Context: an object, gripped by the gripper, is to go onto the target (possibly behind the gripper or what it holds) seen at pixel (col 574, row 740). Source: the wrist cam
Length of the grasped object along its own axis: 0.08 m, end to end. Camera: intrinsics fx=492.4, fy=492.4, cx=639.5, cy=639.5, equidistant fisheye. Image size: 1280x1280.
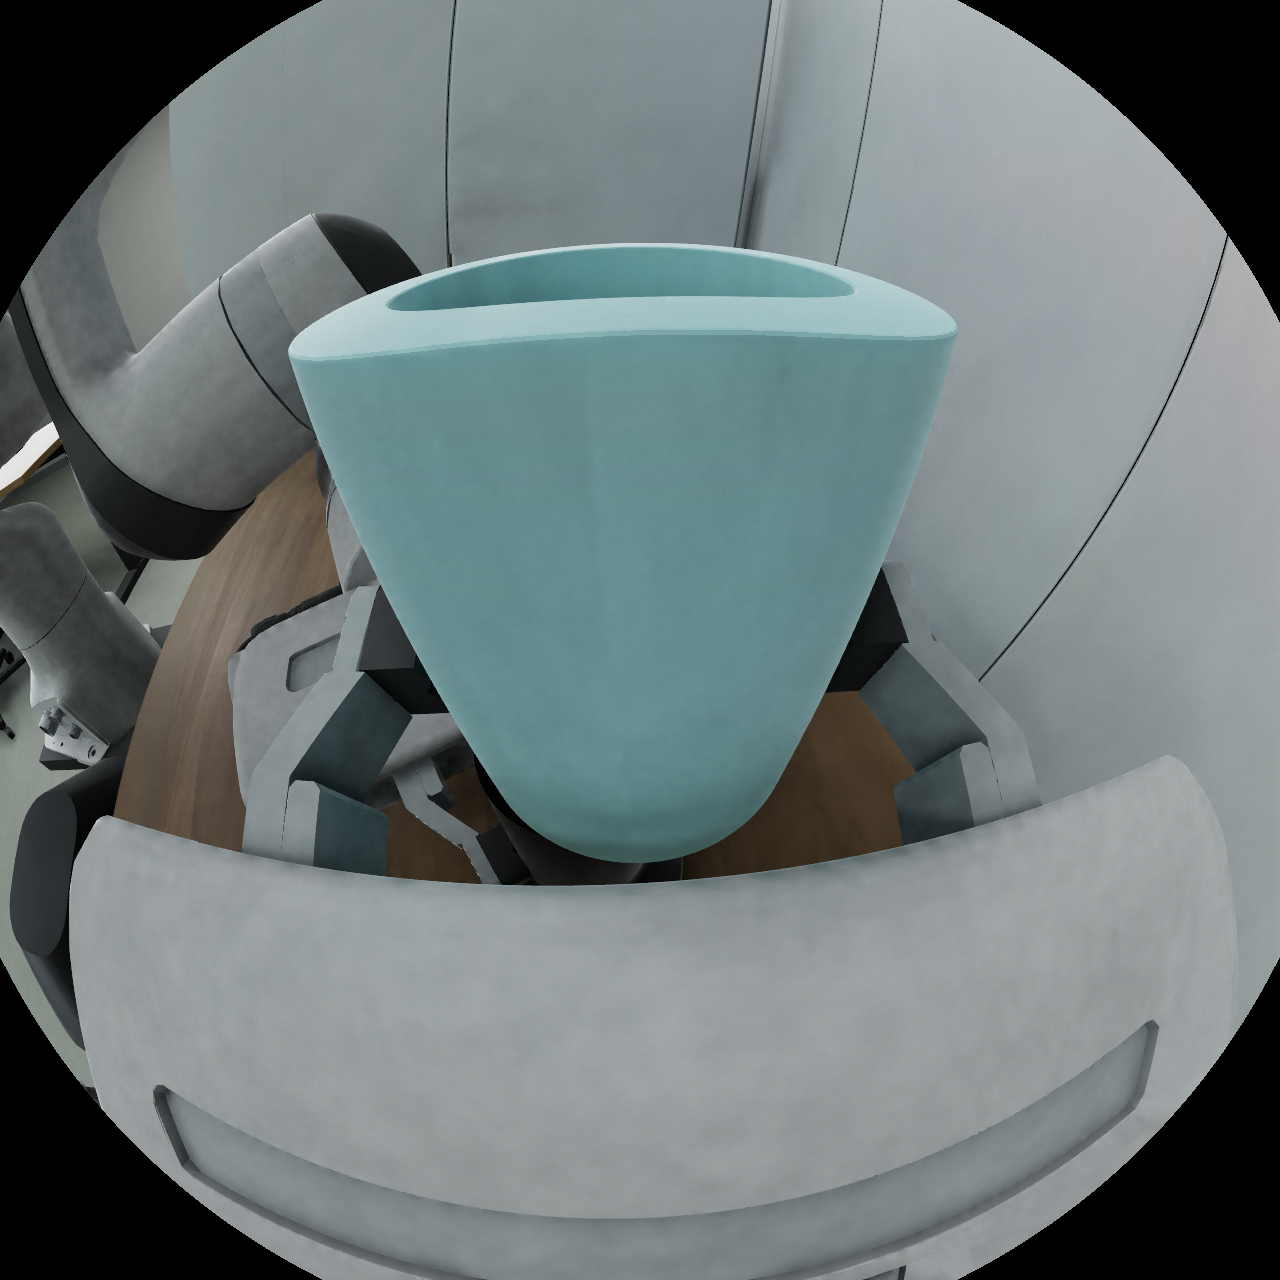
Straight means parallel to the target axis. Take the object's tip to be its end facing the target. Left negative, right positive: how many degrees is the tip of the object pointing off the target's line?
5.5°

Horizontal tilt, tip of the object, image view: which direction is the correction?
Left

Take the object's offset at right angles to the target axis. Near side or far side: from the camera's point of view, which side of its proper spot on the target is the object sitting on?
Far side
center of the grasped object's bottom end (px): (635, 710)
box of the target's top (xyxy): [472, 659, 677, 838]
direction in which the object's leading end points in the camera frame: [0.01, 0.65, 0.76]
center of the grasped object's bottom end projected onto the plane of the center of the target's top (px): (632, 731)
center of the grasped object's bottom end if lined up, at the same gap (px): (572, 719)
